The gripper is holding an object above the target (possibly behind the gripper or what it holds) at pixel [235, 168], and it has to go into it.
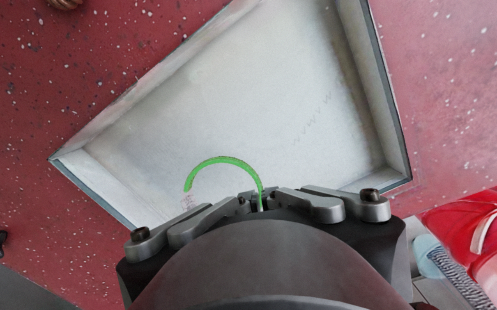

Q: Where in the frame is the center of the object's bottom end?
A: [224, 192]

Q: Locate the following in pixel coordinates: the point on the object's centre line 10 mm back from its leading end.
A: [222, 197]

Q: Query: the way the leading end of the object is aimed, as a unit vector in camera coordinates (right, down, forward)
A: [-0.03, -0.24, 0.97]

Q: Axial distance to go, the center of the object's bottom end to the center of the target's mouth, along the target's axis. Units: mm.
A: 9 mm

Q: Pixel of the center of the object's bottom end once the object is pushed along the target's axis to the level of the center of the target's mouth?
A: [225, 187]

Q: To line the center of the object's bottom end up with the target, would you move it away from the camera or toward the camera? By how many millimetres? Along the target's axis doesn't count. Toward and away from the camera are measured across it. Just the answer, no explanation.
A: Toward, 25 mm

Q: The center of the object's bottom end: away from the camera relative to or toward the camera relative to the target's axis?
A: Away

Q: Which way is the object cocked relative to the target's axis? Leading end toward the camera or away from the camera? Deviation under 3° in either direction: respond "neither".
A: Away

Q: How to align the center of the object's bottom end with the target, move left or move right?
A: Right

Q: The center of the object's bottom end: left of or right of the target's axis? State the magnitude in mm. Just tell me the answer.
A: Left, 5 mm

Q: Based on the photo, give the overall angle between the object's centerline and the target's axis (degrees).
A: 11.3°
